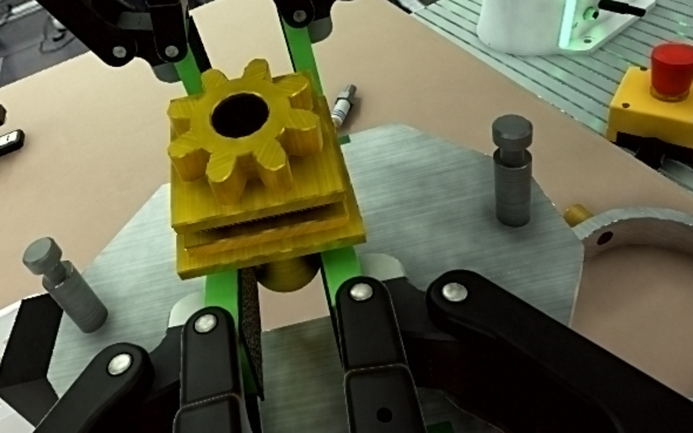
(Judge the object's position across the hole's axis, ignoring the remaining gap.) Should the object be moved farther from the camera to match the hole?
Yes
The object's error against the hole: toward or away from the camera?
Toward
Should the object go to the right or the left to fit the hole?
It should go to the right.
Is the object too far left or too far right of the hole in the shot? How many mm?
Left, 1.8 mm
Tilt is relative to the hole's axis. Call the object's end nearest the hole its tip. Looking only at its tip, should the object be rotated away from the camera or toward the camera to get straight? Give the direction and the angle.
Toward the camera, 12°
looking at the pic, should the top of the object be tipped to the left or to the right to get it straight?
left
